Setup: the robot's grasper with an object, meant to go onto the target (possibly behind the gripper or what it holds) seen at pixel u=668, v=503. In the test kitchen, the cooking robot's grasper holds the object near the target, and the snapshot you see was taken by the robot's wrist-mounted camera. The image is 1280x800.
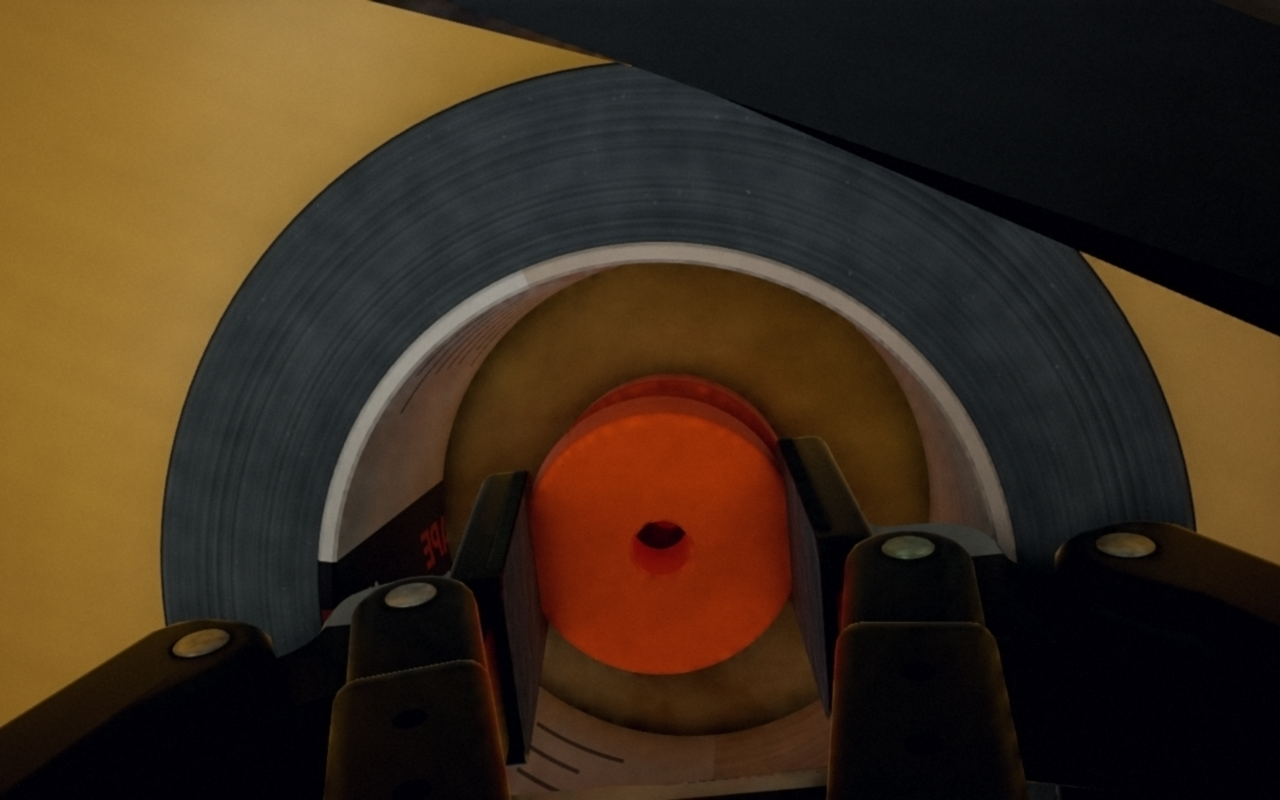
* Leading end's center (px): x=660, y=522
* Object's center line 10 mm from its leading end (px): x=661, y=549
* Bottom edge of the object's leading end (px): x=659, y=643
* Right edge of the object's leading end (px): x=791, y=520
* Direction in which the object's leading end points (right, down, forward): [-0.01, -0.25, 0.97]
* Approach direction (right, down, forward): [0.09, -0.13, 0.99]
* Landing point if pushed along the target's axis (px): x=665, y=505
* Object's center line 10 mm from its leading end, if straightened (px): x=654, y=540

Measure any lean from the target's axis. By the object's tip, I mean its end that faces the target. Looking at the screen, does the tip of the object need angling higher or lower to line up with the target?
Lower

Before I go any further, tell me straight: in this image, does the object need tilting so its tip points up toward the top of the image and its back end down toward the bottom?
No

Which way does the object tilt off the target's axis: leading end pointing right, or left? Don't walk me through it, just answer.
Left

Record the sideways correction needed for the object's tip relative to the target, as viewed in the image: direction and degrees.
Right, 5°
